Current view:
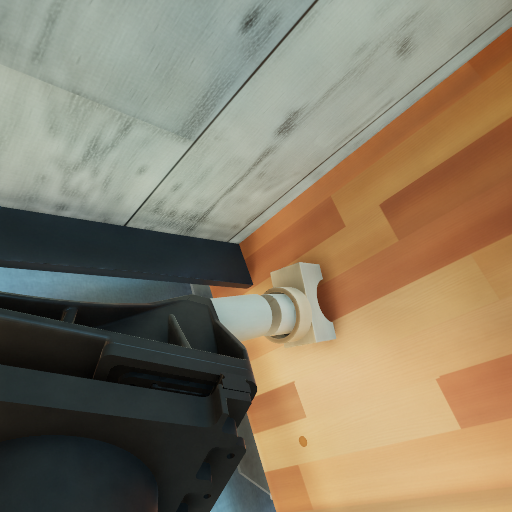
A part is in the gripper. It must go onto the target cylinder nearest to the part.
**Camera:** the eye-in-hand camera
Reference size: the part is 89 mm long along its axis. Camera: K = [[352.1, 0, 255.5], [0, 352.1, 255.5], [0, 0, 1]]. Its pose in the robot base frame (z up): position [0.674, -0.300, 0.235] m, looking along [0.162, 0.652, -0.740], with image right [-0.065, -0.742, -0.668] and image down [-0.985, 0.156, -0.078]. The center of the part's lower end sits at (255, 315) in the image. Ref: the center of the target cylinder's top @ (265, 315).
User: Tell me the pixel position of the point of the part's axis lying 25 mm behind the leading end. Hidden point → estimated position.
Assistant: (229, 320)

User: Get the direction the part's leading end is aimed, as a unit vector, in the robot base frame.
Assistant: [0.07, 0.02, -1.00]

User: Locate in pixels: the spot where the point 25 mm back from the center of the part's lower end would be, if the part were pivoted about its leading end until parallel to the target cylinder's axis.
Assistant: (228, 317)

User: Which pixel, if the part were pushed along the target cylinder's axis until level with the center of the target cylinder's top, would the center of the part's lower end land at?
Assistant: (264, 314)

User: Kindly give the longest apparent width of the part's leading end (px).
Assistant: 43 px

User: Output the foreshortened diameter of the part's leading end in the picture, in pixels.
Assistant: 32 px

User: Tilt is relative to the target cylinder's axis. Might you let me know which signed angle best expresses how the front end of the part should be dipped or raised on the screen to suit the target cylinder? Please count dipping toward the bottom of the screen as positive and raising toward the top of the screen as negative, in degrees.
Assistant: +4°

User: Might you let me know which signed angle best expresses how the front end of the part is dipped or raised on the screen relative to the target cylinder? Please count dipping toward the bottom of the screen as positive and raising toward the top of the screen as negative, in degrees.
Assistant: -4°

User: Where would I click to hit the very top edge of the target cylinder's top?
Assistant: (263, 293)

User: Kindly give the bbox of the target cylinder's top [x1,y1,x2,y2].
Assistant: [249, 293, 281, 336]

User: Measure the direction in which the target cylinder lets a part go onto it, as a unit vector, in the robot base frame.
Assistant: [0.00, 0.00, -1.00]

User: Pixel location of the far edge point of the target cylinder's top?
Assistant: (249, 316)

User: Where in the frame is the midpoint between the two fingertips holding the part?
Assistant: (189, 321)

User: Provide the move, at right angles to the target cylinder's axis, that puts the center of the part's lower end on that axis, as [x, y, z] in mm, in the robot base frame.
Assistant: [-0.2, -0.5, 0.0]

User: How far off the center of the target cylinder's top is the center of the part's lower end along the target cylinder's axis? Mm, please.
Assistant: 9.4 mm
